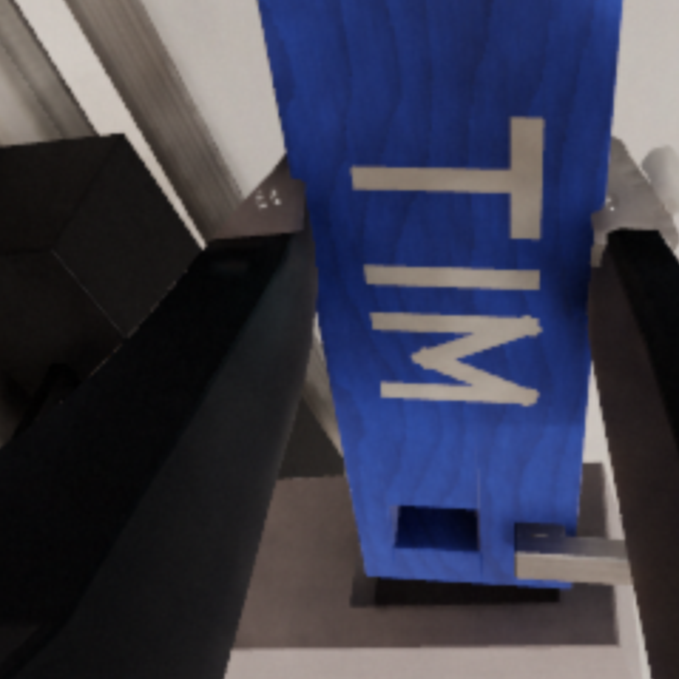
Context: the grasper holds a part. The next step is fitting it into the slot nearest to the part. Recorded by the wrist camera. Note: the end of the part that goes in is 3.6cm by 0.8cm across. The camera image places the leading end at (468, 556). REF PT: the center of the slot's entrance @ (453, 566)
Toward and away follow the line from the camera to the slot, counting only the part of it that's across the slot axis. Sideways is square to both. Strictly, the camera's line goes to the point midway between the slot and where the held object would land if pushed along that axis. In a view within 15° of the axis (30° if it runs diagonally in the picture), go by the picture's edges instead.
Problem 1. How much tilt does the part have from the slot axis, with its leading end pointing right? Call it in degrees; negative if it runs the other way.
-12

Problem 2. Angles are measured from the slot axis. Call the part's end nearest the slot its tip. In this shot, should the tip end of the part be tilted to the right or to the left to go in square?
It should be tilted to the right.

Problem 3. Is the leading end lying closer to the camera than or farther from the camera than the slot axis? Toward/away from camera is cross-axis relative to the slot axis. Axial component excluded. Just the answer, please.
closer

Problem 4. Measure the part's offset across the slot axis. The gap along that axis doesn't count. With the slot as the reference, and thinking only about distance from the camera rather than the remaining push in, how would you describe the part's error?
Closer to the camera than the target

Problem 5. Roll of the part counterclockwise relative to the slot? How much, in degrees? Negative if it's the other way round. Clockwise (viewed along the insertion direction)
0

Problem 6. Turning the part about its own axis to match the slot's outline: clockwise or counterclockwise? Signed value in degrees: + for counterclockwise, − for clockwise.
0
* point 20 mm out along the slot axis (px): (425, 518)
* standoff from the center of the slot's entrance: 9.3 mm
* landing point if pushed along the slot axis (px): (480, 578)
